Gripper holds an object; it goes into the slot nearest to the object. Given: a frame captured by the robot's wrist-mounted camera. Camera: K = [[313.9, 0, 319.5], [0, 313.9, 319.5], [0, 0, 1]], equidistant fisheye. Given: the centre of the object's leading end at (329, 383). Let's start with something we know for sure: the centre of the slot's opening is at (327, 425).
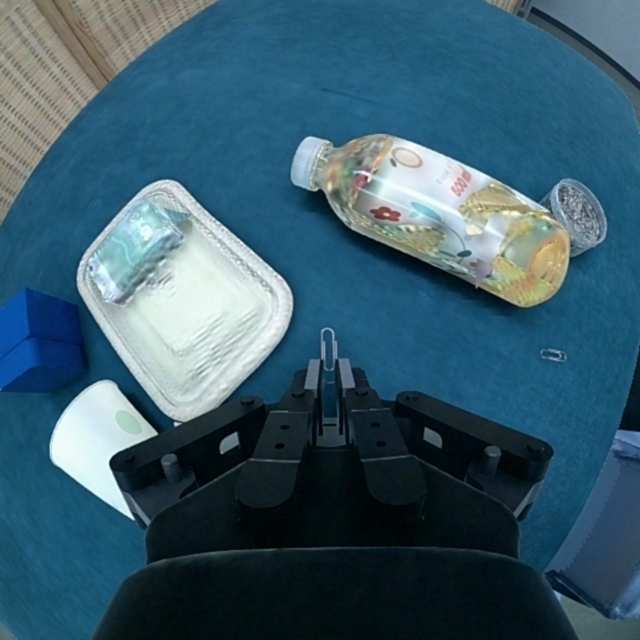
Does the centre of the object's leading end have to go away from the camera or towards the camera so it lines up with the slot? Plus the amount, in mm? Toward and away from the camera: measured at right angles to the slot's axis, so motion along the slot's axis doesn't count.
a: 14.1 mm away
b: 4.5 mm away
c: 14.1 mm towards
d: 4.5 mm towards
d

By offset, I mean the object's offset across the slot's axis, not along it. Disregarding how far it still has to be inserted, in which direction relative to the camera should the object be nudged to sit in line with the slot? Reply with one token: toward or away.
toward

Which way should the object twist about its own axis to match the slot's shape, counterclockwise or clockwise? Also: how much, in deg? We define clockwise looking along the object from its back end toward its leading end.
Hard to tell from this view: probably between 18° clockwise and 12° counterclockwise. A closer look or another angle would help.

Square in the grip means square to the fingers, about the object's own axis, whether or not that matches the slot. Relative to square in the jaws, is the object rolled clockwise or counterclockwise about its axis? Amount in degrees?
Unclear from this view: probably between 18° clockwise and 13° counterclockwise. I'd look again from closer, or from another side.

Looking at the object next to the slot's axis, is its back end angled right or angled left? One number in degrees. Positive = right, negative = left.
0

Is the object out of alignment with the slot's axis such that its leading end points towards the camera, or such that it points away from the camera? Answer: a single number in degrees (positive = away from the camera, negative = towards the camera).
-12

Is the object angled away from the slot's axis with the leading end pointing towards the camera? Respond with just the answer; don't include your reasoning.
Yes
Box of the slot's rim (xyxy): [318, 423, 336, 426]
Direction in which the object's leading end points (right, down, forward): [0.03, 1.00, -0.02]
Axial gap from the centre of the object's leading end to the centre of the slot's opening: 21.6 mm
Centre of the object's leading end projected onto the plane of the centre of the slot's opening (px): (330, 420)
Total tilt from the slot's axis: 12°
